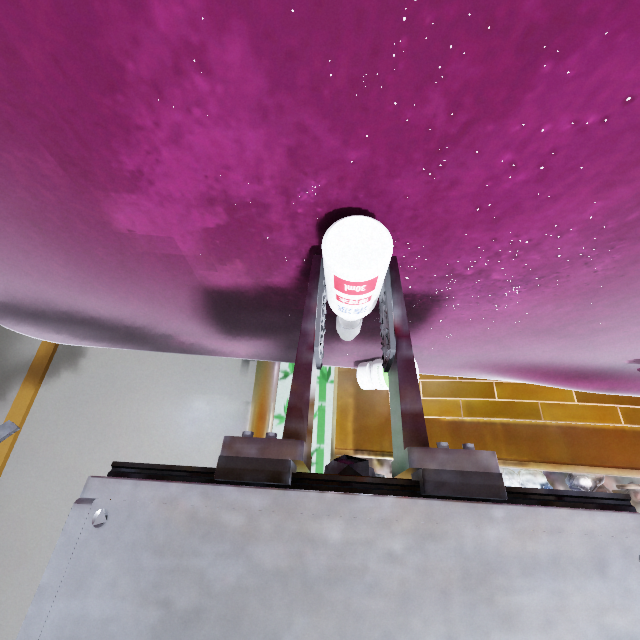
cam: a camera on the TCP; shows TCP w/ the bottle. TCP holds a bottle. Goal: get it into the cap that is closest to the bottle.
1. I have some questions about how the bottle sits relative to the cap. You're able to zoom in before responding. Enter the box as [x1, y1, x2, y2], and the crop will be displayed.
[290, 260, 390, 360]
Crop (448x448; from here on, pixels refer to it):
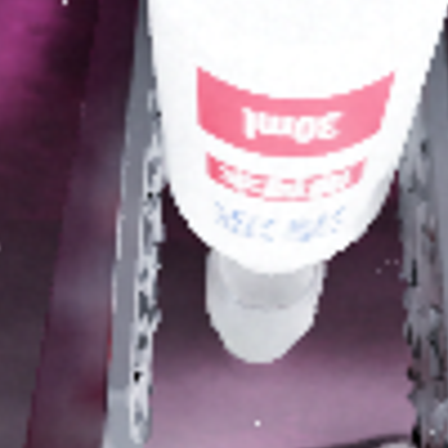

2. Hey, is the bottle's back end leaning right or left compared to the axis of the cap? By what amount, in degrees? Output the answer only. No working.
1 degree left

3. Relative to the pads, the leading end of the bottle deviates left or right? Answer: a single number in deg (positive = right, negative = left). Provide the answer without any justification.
0

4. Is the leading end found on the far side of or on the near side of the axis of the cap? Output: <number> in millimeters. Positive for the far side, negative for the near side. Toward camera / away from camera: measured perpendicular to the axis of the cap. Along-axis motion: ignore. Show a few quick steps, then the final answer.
Leading end at (271, 227), cap at (266, 263)
Gap along the axis ≈ 19.8 mm
Pushed straight in, it lands at (264, 283)
Its miss has a component of 19.7 px to the near side
Scale that way ≈ 5.77 px/mm
Offset = 19.7 / 5.77 = 3.4 mm
Answer: -3.4

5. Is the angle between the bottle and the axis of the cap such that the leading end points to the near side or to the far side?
far side
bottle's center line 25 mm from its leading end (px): (278, 161)
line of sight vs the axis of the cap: 25 degrees
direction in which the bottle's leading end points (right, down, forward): [0.06, 0.31, 0.95]
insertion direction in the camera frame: [0.03, 0.41, 0.91]
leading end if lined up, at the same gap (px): (273, 206)
